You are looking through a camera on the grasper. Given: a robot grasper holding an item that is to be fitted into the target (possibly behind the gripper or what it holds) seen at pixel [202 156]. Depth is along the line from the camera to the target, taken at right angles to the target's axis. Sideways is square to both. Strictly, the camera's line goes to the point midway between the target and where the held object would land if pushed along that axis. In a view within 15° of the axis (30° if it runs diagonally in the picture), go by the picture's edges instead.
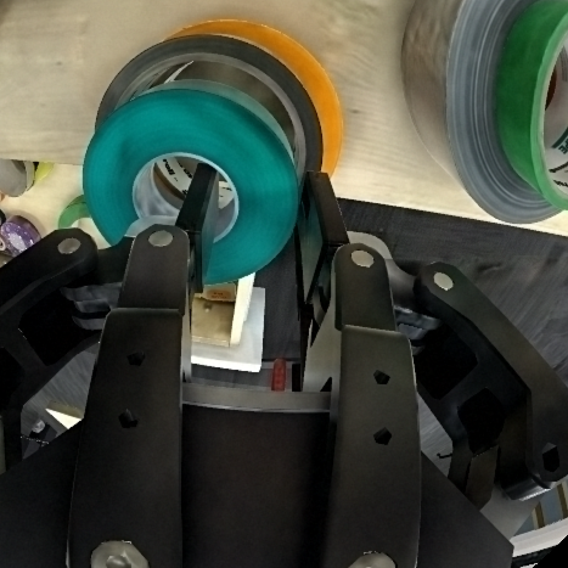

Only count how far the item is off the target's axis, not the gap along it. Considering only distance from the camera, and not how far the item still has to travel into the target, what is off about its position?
It is too far from the camera
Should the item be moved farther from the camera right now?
No
